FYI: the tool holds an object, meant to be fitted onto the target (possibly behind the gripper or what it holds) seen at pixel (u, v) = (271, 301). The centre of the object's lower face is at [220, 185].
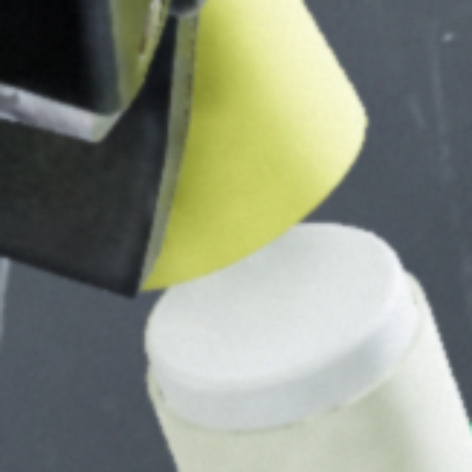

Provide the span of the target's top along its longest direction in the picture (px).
265 px
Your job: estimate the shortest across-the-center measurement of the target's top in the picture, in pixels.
144 px
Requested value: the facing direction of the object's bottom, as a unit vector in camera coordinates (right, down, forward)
[0.44, 0.76, 0.48]
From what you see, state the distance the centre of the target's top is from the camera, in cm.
52.1 cm
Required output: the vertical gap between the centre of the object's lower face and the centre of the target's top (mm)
7.0 mm
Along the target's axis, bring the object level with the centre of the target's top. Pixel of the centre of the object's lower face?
[242, 245]
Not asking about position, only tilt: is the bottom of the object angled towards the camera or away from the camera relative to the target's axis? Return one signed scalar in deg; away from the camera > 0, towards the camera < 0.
-4
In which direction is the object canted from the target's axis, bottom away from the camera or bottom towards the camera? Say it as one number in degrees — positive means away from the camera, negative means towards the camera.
-4
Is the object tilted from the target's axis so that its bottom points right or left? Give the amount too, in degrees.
right, 9°
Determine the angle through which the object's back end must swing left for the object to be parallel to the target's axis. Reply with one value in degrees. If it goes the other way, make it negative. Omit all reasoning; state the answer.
-9
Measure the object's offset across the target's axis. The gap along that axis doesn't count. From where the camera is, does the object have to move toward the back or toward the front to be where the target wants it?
front
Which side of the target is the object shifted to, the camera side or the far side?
The far side, 10.6 mm.
